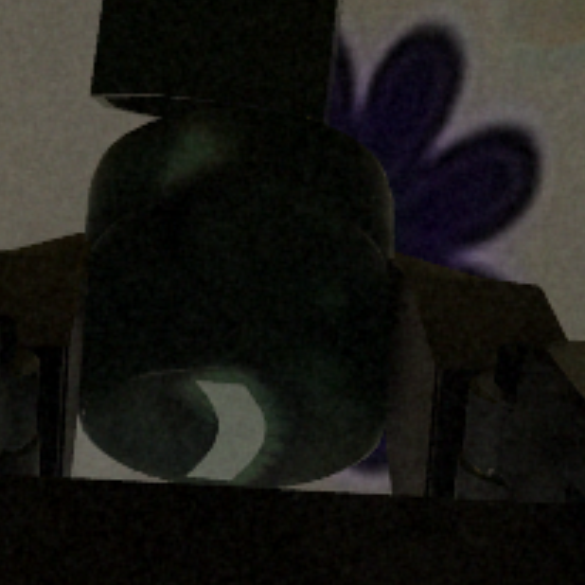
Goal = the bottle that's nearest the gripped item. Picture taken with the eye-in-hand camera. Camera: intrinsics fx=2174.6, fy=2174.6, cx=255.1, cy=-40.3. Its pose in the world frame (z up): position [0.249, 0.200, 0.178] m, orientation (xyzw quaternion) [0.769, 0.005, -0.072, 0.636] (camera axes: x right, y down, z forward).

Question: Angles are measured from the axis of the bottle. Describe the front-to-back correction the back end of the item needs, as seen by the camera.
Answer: Leaning away from the camera
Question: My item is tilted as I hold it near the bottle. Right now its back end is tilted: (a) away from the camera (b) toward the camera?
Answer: b
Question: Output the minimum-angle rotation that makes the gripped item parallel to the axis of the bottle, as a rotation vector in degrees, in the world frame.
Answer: [26, -7, 0]
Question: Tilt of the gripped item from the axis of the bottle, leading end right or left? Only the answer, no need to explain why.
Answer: left
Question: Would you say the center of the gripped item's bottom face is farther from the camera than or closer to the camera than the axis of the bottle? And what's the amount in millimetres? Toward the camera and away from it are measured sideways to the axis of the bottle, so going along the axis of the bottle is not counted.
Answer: Can't tell exactly from this view: somewhere between 6 mm closer and 6 mm farther. A closer look or another angle would help.
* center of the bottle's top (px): [211, 114]
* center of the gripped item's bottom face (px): [241, 179]
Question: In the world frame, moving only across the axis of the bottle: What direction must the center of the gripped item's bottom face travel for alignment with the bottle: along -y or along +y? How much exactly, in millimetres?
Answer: 0 mm
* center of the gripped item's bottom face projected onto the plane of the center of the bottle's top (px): [248, 118]
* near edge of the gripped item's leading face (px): [247, 99]
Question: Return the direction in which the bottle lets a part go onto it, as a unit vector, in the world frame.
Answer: [0.00, 0.00, -1.00]
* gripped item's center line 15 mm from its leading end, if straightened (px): [224, 323]
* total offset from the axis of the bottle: 4 mm
